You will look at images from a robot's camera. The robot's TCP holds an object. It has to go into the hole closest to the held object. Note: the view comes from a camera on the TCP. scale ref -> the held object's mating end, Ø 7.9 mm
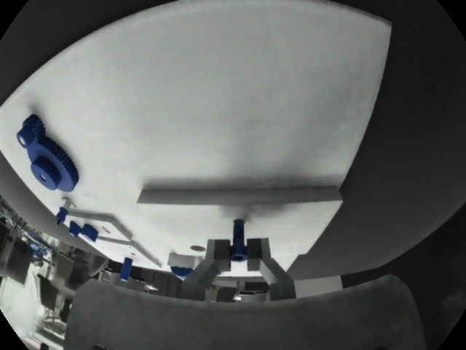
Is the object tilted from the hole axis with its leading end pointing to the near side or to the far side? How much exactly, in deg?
far side, 9°
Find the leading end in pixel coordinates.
(238,225)
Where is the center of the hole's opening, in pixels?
(239,222)
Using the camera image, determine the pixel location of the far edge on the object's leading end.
(238,228)
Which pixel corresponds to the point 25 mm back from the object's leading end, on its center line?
(238,254)
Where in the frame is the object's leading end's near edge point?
(238,222)
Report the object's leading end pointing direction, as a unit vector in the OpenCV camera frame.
[0.02, -0.60, 0.80]
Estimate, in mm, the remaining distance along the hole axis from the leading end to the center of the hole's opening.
1.5 mm
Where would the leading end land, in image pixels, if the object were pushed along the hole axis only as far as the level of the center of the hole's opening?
(238,223)
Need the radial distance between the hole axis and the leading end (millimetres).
2.5 mm
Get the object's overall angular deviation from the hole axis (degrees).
9°
